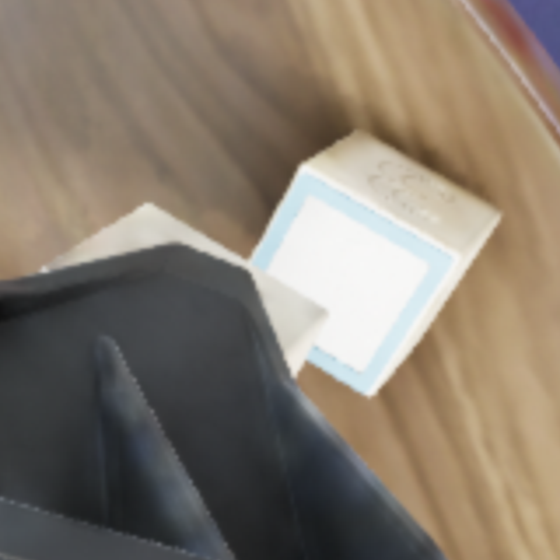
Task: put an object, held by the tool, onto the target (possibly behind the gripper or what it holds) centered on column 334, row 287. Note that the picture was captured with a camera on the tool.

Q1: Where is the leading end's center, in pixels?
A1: (199, 335)
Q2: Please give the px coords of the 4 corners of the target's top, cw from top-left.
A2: (300, 165), (455, 260), (367, 400), (225, 310)
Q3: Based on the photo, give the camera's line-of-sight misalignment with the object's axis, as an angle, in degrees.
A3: 34
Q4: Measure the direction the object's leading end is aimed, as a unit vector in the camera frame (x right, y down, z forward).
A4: [0.39, -0.44, 0.81]
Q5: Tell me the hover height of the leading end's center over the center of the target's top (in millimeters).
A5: 26.9
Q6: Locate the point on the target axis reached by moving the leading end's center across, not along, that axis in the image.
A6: (276, 352)
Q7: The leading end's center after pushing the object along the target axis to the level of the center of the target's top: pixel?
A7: (265, 273)
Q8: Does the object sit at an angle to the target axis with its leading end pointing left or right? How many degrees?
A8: 0°
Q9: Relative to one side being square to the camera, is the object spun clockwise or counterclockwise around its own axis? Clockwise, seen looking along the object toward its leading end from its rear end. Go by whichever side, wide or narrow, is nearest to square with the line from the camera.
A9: Counterclockwise
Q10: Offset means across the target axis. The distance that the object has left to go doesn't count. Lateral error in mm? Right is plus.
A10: -11.7 mm
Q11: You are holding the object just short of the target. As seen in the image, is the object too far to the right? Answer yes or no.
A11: No
